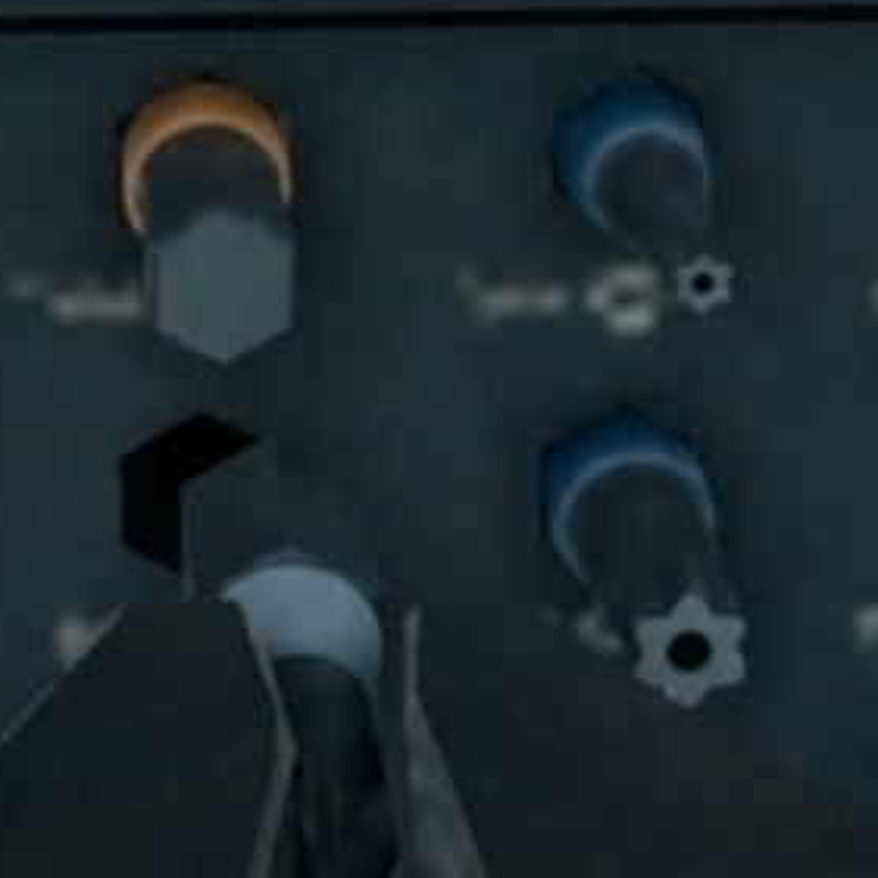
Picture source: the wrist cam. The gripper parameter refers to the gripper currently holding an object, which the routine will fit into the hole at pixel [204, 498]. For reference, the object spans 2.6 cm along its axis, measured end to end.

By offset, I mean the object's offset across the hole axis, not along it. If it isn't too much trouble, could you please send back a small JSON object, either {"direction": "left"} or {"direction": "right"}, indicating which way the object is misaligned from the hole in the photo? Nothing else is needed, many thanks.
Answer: {"direction": "right"}
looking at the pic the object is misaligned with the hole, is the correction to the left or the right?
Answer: to the left
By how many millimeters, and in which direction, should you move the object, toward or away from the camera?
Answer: 7.5 mm away from the camera
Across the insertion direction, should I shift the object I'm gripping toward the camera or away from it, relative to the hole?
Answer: I should shift it away from the camera.
